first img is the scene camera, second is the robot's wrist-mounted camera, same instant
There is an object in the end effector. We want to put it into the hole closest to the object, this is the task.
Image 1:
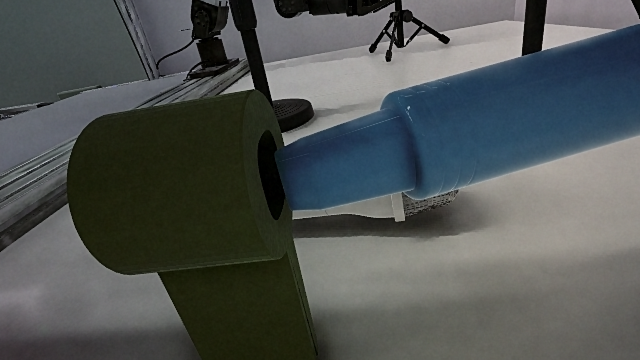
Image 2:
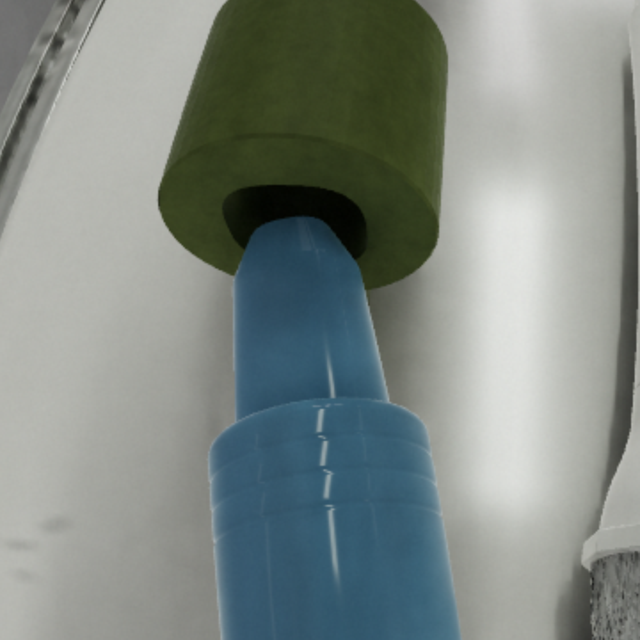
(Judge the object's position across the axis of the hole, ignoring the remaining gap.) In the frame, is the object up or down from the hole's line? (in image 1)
It's down from the line in the frame.
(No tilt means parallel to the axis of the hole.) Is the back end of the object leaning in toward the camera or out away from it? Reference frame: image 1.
away
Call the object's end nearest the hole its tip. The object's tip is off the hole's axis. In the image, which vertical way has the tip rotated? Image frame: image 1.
Down
